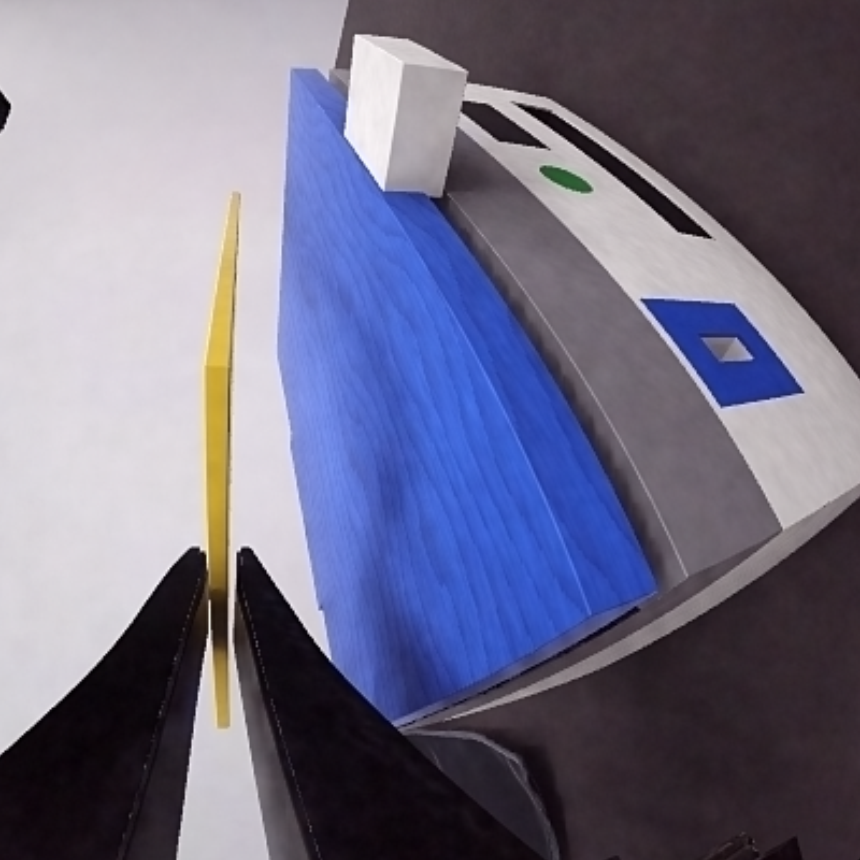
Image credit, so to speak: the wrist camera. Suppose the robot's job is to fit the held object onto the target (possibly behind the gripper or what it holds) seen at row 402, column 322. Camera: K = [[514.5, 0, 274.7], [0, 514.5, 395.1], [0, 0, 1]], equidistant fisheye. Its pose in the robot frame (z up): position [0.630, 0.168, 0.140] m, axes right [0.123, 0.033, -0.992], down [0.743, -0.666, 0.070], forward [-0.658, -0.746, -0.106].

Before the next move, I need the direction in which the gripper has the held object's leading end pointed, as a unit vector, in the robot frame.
[0.09, -0.04, -0.99]
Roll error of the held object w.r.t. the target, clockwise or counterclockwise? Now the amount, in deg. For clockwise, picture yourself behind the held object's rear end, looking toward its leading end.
Counterclockwise, 17°
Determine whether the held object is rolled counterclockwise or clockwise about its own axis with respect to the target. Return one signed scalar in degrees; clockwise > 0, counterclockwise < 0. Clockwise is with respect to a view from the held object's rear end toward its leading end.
-17
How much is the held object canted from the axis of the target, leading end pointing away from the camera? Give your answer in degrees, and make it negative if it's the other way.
-1
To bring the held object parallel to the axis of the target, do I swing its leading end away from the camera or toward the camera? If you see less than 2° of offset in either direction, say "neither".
neither
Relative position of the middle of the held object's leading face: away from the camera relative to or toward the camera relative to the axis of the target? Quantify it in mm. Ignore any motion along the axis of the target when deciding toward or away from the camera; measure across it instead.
Can't tell exactly from this view: probably between 13.0 mm toward and 1.0 mm away. A closer look or another angle would help.
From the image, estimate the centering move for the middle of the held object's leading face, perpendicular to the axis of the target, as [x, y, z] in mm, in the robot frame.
[-1.8, 0.6, 0.0]
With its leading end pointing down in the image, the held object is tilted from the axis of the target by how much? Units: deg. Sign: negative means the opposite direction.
6
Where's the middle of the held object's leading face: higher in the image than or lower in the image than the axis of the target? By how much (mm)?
Lower, 1.8 mm
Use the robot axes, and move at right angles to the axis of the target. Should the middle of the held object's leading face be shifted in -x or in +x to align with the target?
-x
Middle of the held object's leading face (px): (231, 415)
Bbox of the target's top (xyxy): [275, 66, 593, 743]
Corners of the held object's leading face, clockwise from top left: (240, 192), (229, 728), (232, 427), (230, 366)
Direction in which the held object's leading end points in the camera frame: [1.00, 0.03, 0.08]
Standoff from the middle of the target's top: 26.8 mm
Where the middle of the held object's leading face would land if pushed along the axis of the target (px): (323, 408)
